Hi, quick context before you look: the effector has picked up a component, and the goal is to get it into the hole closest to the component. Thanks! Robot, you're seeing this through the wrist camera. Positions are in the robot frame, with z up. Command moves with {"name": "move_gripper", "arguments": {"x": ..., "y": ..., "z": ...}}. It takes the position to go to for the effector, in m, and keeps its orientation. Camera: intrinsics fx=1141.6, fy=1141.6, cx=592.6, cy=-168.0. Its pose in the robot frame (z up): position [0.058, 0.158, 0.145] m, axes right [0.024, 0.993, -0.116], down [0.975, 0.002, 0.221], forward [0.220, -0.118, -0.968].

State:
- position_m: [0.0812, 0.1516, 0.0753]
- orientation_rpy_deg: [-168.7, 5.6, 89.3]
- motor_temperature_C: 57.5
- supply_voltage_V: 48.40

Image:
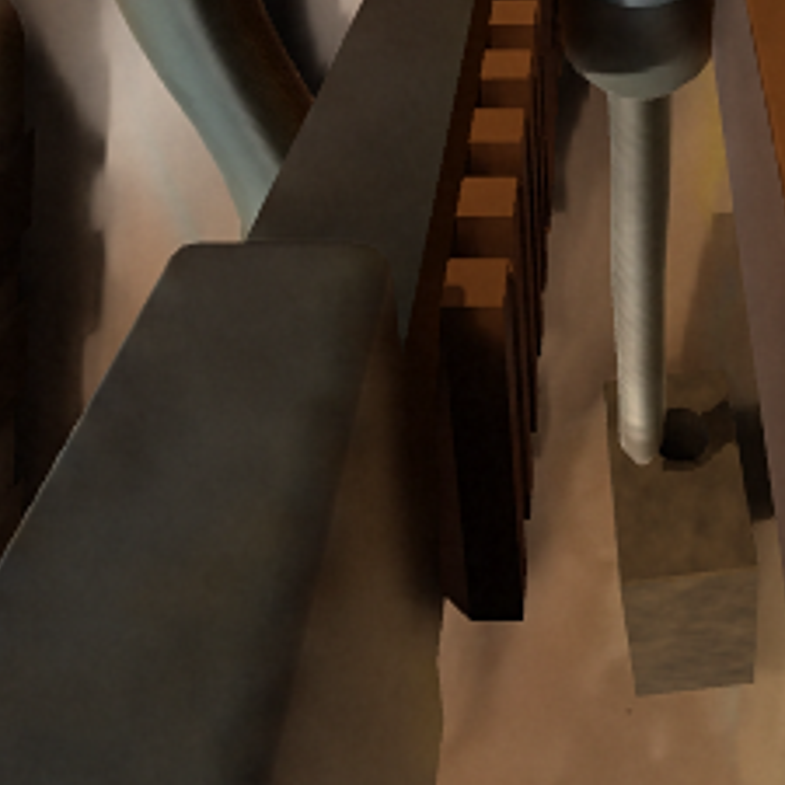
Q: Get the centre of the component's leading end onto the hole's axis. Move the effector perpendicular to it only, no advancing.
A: {"name": "move_gripper", "arguments": {"x": 0.0788, "y": 0.1553, "z": 0.0702}}
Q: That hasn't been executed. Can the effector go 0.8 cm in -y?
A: {"name": "move_gripper", "arguments": {"x": 0.0812, "y": 0.1436, "z": 0.0753}}
